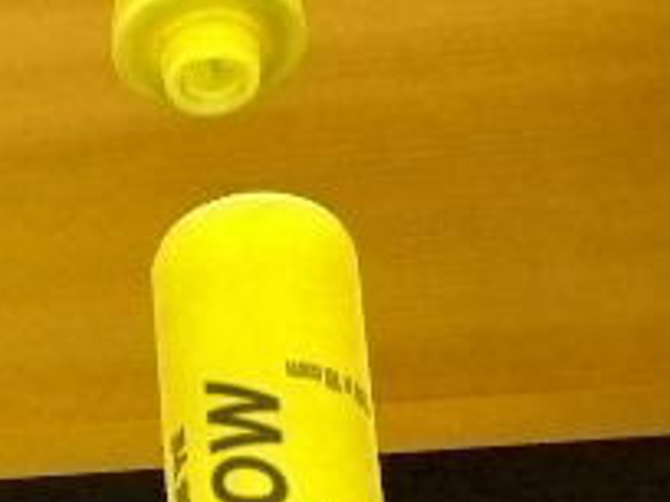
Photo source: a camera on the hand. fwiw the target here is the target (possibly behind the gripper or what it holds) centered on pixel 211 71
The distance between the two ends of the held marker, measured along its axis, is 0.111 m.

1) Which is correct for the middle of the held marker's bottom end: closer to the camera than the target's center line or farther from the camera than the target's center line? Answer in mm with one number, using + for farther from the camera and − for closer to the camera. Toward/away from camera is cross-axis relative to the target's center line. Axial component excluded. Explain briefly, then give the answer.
Leading end at (252, 255), target at (211, 71)
Gap along the axis ≈ 21.1 mm
Pushed straight on, it lands at (235, 88)
Its miss has a component of 19.5 px farther from the camera
Scale that way ≈ 7.51 px/mm
Offset = 19.5 / 7.51 = 2.6 mm
=> +2.6
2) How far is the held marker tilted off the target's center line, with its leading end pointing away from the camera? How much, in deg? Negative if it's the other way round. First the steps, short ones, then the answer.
If it were straight, the held marker would be seen about 49° from end-on
It's seen about 49° from end-on
Its back end leans 49 - 49 = 0°
=> 0
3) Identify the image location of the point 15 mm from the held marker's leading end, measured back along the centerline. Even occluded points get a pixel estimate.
(264, 386)
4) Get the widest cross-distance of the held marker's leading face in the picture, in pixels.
203
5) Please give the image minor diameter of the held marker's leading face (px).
131
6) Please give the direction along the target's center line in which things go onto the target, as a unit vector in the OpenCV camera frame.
[0.01, -0.82, 0.57]
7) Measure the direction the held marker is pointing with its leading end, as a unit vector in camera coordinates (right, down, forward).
[0.02, -0.83, 0.56]
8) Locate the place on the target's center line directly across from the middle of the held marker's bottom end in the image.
(227, 239)
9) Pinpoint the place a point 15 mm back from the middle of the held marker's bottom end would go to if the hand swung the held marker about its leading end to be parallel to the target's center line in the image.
(266, 386)
